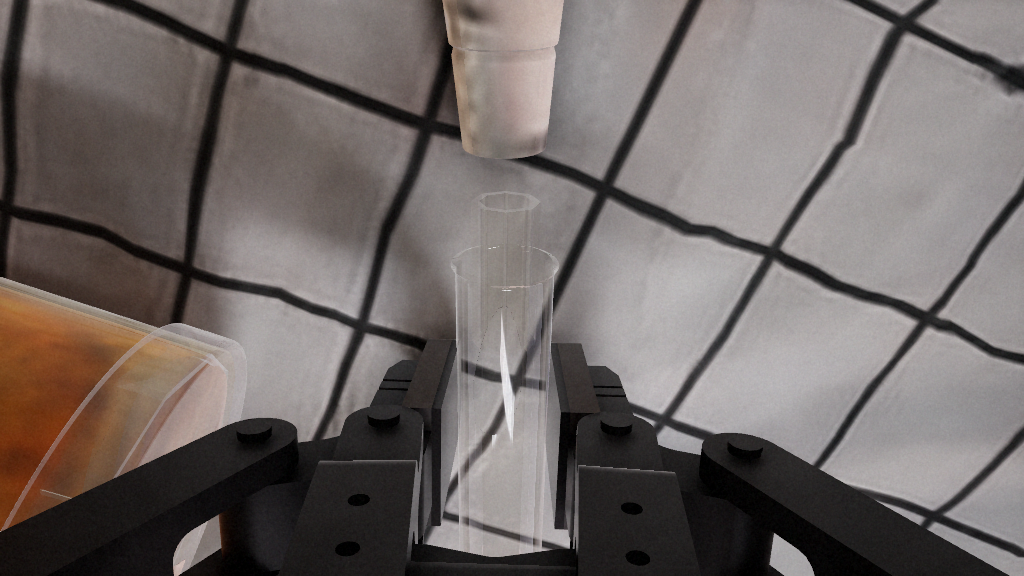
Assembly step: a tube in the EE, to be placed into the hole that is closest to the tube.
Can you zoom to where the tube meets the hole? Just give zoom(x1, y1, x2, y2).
zoom(400, 40, 710, 350)
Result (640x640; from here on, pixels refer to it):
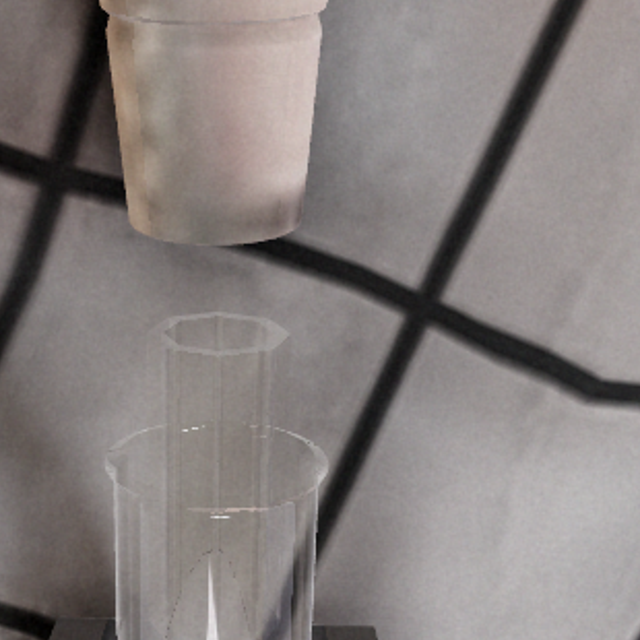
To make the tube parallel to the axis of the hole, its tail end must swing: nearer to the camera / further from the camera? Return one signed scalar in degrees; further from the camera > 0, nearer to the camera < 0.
1
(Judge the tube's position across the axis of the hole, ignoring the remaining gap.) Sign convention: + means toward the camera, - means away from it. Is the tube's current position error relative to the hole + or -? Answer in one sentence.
The error is -.
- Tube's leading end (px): (218, 333)
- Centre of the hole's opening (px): (215, 222)
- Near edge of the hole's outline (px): (215, 244)
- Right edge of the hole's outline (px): (292, 222)
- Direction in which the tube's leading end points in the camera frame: [0.02, -0.91, -0.42]
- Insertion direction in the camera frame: [0.00, -0.90, -0.44]
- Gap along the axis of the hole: 10.5 mm
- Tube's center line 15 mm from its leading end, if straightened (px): (220, 484)
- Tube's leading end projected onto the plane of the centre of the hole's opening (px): (218, 218)
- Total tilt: 2°
